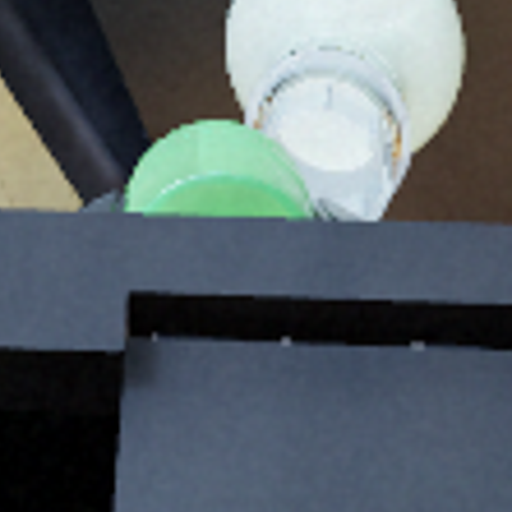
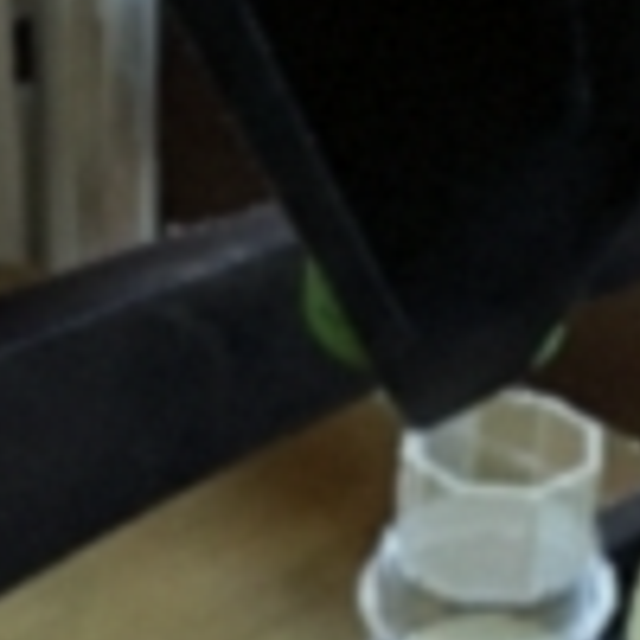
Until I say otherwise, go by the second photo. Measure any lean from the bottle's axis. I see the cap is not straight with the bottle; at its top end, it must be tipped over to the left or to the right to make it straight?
It must be tipped to the left.
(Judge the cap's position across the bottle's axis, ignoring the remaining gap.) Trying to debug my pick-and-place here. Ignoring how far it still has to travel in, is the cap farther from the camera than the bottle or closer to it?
Farther
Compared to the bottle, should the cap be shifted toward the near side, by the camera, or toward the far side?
Toward the near side, 11 mm.
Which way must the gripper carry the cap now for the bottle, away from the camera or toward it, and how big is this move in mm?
Toward the camera, 11 mm.
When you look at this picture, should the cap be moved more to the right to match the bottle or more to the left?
right
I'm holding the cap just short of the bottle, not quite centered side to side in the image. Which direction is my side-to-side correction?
Rightward.
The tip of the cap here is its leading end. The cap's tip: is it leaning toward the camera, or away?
away
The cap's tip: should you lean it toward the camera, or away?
toward
